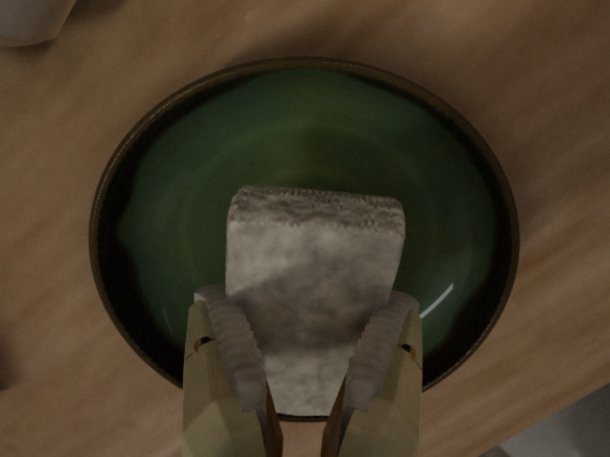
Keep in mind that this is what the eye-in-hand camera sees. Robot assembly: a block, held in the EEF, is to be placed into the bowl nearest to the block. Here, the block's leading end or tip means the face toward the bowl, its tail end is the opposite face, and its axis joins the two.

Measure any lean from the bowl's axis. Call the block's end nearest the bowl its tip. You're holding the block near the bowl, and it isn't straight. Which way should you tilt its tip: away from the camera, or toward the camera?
away
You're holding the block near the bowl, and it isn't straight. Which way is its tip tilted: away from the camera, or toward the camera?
toward
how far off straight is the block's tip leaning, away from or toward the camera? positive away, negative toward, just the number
-4°
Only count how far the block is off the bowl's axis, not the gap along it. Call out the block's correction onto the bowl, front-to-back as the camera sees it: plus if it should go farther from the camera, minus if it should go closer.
-3.4 mm
